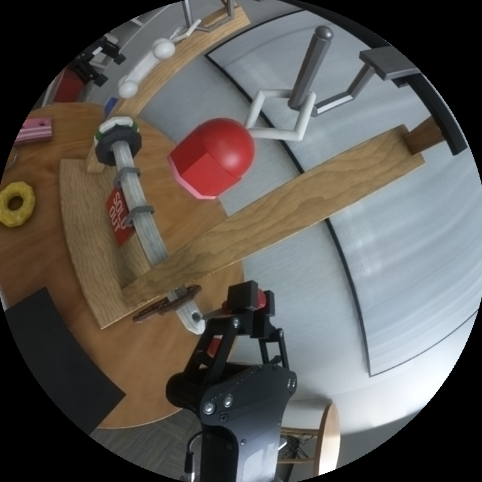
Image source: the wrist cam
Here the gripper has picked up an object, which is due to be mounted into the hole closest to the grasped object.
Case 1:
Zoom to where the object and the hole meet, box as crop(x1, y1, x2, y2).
crop(160, 280, 260, 380)
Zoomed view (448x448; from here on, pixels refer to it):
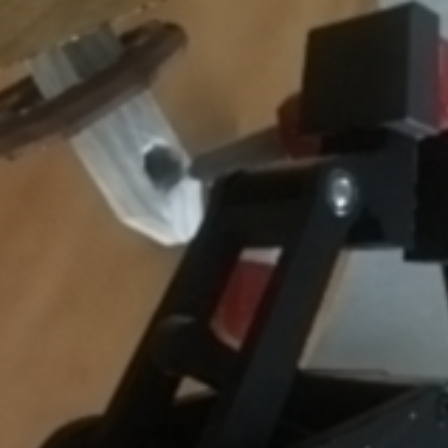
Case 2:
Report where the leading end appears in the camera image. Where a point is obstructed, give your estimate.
[192, 173]
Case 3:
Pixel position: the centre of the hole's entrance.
[162, 163]
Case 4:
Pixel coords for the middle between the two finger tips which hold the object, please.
[417, 51]
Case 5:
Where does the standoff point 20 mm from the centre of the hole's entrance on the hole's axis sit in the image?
[239, 145]
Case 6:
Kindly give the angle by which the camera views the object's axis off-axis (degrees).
45°
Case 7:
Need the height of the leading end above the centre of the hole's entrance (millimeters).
5 mm
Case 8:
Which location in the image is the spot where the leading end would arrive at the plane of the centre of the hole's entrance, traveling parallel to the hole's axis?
[175, 176]
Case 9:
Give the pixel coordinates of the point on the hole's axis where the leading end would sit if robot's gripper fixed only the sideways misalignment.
[179, 160]
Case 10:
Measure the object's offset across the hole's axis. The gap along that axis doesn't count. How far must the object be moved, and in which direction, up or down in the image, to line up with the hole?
3 mm up
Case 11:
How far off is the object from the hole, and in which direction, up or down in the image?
3 mm down
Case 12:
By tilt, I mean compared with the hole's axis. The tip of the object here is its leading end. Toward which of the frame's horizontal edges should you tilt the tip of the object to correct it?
Toward the top edge
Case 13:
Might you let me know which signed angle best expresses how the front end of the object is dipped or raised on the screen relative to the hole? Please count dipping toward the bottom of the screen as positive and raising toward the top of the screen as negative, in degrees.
+5°
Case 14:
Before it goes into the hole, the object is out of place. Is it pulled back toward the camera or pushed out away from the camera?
Pushed out
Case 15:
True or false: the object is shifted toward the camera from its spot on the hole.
False
